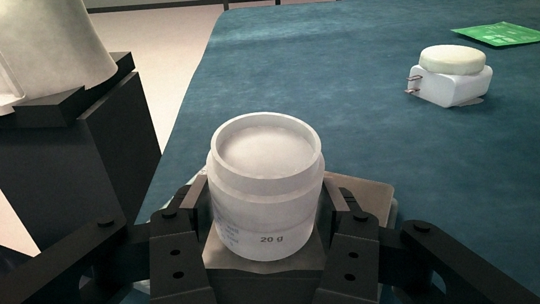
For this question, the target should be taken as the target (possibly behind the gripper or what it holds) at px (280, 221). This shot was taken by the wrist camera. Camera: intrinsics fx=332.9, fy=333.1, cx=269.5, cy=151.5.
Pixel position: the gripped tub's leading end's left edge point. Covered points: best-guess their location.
(216, 222)
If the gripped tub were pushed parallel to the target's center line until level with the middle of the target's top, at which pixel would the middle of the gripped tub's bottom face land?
(265, 230)
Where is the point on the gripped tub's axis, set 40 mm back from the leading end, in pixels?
(265, 158)
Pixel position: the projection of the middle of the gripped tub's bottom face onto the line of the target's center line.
(280, 212)
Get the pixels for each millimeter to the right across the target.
1.9
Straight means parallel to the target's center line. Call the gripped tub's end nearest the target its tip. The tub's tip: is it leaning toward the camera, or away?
away
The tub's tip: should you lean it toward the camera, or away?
toward
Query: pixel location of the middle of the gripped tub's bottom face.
(264, 220)
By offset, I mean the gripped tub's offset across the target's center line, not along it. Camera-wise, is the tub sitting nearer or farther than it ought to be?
nearer
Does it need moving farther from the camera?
Yes.
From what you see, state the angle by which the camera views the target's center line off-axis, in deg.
45°
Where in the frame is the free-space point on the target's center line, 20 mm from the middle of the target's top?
(278, 191)
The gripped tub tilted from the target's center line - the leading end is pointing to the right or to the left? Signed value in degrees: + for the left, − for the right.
5
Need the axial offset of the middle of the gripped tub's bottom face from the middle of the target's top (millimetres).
6.4 mm
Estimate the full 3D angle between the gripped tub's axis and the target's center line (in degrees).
8°
